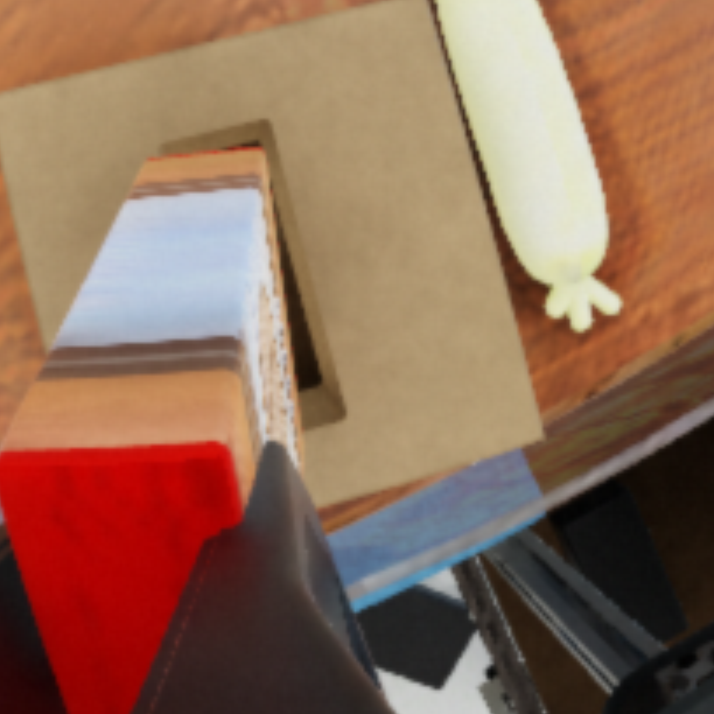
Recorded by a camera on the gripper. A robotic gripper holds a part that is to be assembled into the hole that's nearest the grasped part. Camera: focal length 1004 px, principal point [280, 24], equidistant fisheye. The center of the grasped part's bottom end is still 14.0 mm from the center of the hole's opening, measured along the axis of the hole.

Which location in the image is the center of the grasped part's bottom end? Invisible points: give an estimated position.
[227, 310]

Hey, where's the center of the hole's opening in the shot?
[252, 284]

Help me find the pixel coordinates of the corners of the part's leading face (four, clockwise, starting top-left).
[143, 156], [264, 144], [304, 445], [195, 454]

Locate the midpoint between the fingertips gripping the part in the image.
[180, 490]

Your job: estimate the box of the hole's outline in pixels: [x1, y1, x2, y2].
[156, 116, 348, 448]

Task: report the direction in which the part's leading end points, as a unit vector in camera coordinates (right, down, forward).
[0.02, -0.15, 0.99]

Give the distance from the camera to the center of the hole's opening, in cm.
15.8 cm

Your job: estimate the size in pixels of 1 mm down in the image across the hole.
6.3

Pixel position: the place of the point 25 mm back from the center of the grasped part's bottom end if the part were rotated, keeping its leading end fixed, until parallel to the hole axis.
[229, 326]

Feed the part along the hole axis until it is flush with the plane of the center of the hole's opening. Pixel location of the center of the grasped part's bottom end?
[226, 304]

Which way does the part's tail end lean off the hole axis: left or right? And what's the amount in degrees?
4° left

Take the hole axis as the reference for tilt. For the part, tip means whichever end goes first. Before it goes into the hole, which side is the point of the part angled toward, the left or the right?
It's angled toward the right.

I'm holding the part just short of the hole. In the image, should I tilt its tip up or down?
Down

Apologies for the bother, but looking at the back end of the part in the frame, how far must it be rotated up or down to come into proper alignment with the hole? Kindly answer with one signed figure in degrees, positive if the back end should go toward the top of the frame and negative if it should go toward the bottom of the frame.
+21°

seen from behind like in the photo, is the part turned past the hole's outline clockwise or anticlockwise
clockwise

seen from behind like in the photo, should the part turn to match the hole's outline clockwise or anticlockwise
anticlockwise

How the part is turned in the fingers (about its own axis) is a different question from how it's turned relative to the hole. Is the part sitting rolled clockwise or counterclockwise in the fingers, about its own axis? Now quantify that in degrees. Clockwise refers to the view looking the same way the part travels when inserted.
9° clockwise

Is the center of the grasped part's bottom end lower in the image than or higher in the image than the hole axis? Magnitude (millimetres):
3 mm lower

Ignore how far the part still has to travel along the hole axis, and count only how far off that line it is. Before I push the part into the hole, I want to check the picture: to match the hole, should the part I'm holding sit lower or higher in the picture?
higher
